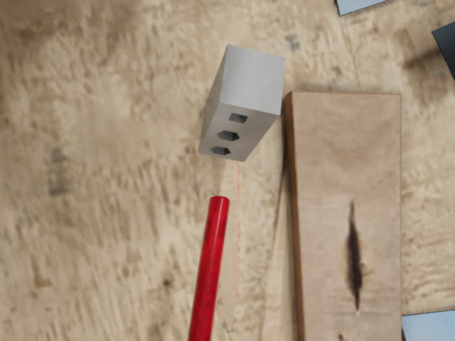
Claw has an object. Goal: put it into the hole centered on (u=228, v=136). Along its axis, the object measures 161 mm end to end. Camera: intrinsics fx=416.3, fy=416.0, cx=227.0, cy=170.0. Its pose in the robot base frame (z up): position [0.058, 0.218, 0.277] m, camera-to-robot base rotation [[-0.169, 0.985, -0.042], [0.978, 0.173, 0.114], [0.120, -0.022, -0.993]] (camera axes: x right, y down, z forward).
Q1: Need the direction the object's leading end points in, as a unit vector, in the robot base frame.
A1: [-0.98, 0.00, -0.20]

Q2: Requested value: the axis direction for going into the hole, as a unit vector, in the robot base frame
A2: [-0.95, 0.00, -0.30]

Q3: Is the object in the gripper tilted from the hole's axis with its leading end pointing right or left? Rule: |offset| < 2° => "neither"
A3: neither

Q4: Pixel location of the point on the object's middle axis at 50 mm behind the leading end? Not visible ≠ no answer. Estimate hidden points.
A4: [202, 316]

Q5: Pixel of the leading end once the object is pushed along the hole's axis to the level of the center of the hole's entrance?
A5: [229, 127]

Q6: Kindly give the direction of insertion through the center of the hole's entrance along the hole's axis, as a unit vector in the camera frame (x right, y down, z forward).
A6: [0.12, -0.93, 0.34]

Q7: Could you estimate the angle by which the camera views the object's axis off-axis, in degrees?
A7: 80°

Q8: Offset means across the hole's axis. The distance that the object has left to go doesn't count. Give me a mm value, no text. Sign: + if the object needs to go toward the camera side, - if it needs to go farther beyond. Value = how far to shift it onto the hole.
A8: -9

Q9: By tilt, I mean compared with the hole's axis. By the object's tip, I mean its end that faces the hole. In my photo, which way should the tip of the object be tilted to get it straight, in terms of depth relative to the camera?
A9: Away from the camera

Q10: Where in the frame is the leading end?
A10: [219, 197]

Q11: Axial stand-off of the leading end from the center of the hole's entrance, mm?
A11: 34 mm

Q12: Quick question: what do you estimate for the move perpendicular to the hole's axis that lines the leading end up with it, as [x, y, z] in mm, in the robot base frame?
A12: [2.9, 1.1, -8.9]

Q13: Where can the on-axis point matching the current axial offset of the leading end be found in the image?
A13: [219, 202]

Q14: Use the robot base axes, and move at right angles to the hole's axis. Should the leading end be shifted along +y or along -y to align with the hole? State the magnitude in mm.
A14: +y, 1 mm

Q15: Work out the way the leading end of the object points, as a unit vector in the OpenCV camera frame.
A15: [0.14, -0.96, 0.24]

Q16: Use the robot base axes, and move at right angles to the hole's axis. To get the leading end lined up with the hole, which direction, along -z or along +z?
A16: -z

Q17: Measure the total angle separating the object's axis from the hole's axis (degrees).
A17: 6°
